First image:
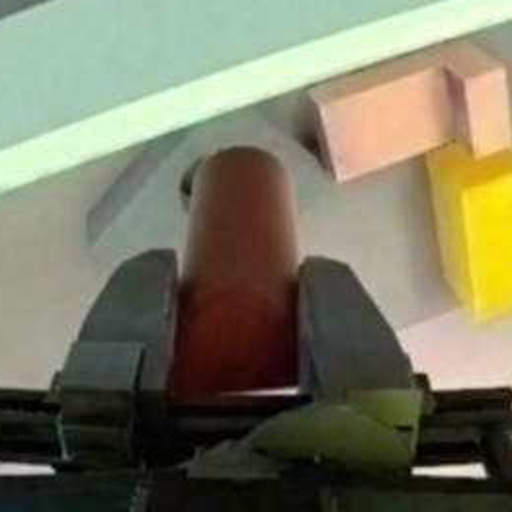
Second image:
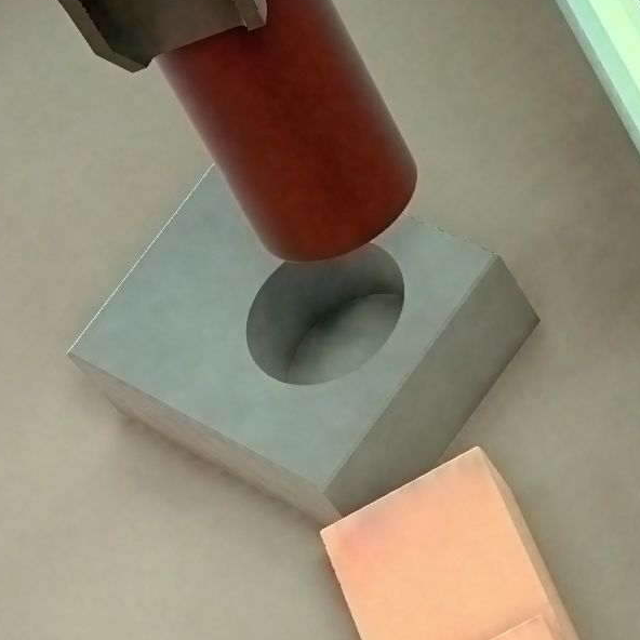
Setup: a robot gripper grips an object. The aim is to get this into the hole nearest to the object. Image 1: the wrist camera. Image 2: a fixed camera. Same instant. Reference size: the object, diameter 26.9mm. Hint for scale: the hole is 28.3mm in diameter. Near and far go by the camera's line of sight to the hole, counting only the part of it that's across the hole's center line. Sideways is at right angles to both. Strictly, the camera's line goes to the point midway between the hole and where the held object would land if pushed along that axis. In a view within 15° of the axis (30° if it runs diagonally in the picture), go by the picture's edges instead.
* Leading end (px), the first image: (242, 189)
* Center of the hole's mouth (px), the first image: (225, 189)
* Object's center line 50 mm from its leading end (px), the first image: (240, 305)
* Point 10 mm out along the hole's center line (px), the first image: (232, 205)
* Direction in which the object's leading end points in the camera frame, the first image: [0.00, -0.50, 0.87]
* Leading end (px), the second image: (338, 203)
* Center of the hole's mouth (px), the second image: (324, 310)
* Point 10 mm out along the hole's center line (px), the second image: (299, 277)
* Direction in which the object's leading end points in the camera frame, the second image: [0.42, 0.66, 0.63]
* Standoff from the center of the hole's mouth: 24.4 mm
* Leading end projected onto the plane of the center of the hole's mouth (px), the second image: (398, 289)
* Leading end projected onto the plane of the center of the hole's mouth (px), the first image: (225, 150)
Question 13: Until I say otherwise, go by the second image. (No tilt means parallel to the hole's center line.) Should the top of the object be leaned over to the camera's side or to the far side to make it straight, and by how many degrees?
To the camera's side, 12 degrees.
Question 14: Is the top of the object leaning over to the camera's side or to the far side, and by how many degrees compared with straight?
To the far side, 12 degrees.
